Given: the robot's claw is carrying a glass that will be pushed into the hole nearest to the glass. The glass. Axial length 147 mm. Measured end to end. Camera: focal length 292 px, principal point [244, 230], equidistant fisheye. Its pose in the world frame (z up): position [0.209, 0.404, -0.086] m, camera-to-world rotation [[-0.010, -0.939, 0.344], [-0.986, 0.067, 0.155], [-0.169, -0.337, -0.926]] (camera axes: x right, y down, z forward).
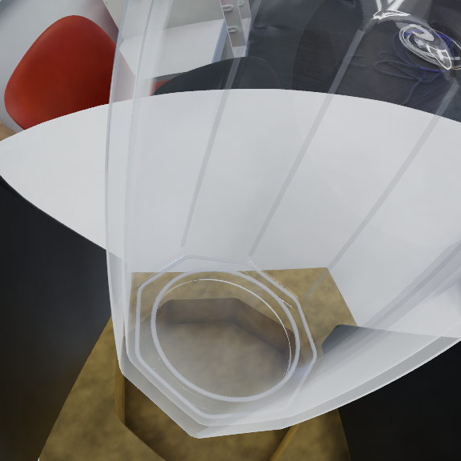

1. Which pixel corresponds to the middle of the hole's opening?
[214, 374]

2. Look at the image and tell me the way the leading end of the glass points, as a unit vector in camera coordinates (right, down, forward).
[-0.35, 0.73, 0.58]

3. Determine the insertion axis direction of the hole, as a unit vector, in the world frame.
[-0.53, 0.30, -0.79]

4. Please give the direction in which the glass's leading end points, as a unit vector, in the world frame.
[-0.49, 0.49, -0.73]

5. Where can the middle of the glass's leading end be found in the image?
[222, 338]

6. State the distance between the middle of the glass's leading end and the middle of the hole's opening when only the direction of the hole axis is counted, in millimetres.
12.1

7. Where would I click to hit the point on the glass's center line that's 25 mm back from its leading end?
[249, 295]

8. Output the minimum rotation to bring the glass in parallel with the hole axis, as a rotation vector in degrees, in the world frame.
[-9, 0, 6]

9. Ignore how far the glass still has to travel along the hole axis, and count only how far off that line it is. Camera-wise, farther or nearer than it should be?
Farther

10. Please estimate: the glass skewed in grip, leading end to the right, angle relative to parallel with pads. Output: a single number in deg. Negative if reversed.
0

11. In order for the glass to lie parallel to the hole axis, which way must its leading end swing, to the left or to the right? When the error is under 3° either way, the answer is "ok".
Right

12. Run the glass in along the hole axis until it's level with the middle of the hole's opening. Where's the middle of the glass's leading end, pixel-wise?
[219, 355]

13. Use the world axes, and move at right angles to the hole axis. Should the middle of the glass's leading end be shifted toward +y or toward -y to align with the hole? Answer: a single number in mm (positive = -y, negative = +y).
-0.6

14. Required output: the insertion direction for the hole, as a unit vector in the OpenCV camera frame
[-0.16, 0.79, 0.60]

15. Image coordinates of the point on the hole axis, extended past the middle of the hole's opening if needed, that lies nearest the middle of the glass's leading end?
[217, 359]
